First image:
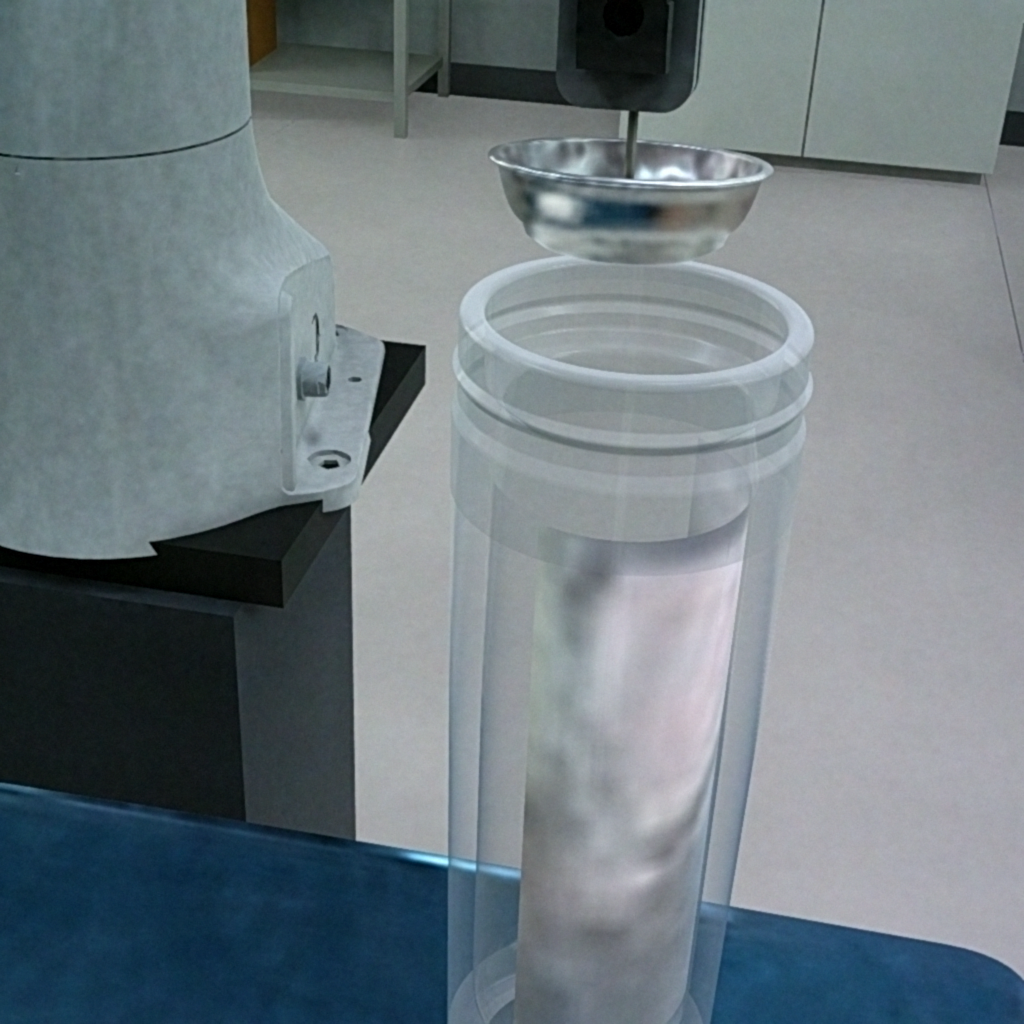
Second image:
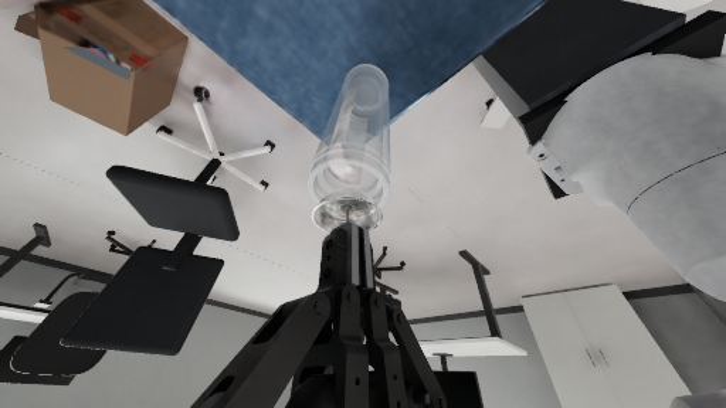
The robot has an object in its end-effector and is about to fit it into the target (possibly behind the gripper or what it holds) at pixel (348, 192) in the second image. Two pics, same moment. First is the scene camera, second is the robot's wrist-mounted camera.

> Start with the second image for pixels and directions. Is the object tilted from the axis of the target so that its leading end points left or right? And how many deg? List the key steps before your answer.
Leading end at (347, 201)
10 mm back along its center line: (347, 213)
If it were straight, that would be at (345, 212)
The difference has a component of 1.6 px right
At about 1.47 px/mm, that's 1.6 / 1.47 = 1.1 mm
Its rear end leans asin(1.1 / 10) = 6° that way, so its leading end points left
Answer: 6° left
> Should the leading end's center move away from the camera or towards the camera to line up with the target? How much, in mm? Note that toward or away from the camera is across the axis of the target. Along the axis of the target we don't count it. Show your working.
The second image: leading end at (347, 201), target at (348, 192)
The first image: leading end at (623, 246), target at (636, 311)
Let g be the gap along the axis, d the offset away from the second image's camera, and s the offset to the right in the second image
s ≈ 0.5 mm
In the second image it looks 6.6 mm out along the axis: 0.73 g + 0.68 d = 6.6
In the first image it looks -3.0 mm across the axis (right is positive): 0.85 d - 0.53 s = -3.0
Solving: g = 12.0 mm, d = -3.2 mm
Answer: 3.2 mm away
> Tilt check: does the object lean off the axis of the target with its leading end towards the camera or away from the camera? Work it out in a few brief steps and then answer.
If it were straight, the object would be seen about 50° from end-on
It's seen about 54° from end-on
Its rear end leans 54 - 50 = 4° away from the camera, so its leading end points towards the camera
Answer: towards
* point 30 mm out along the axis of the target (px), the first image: (650, 140)
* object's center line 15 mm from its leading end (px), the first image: (630, 157)
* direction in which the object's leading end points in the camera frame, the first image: [-0.05, 0.93, 0.37]
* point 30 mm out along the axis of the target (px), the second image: (343, 224)
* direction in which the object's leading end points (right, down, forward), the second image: [-0.04, -0.81, 0.58]
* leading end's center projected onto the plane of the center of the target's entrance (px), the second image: (349, 189)
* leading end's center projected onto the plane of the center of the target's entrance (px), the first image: (618, 312)
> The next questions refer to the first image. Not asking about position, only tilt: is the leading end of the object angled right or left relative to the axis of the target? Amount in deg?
0°
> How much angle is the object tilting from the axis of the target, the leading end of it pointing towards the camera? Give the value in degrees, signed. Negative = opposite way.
7
